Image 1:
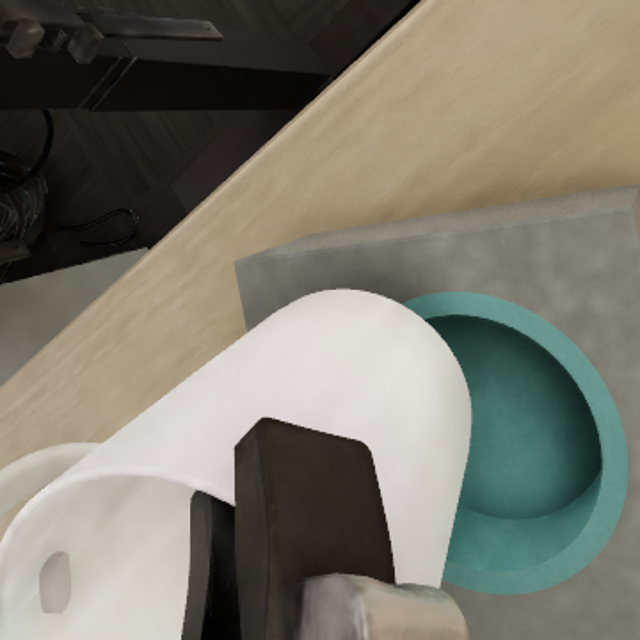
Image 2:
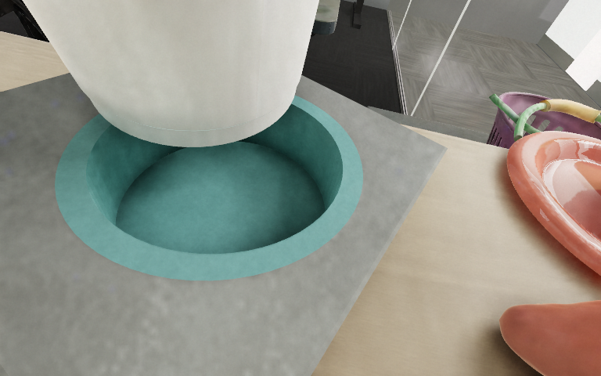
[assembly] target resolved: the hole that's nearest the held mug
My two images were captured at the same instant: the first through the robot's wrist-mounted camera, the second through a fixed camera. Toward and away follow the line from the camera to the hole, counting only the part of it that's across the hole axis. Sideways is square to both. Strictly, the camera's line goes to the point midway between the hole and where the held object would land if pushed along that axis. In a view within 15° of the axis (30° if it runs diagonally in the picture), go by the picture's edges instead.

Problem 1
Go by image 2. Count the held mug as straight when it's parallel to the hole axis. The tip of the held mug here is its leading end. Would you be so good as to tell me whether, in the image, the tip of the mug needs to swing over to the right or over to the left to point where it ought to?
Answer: It needs to swing 2.2° over to the left.

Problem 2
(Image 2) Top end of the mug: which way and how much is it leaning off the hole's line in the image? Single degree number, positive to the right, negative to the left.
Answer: -2.2°

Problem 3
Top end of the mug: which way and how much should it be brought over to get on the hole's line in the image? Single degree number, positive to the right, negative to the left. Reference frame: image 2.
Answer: 2.2°

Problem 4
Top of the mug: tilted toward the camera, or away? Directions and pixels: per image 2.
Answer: Toward

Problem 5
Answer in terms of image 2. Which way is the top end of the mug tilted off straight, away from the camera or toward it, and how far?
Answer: Toward the camera, 9.4 degrees

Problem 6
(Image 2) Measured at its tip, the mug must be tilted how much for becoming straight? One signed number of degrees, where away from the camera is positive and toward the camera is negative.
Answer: -9.4°

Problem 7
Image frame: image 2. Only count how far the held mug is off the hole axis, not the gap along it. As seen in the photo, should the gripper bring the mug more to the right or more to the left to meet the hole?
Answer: It should bring it more to the right.

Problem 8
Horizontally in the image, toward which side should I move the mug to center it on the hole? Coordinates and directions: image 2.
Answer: The right.

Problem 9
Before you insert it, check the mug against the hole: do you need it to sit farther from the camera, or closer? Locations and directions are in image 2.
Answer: Closer

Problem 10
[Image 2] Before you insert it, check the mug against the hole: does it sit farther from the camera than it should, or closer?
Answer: Farther
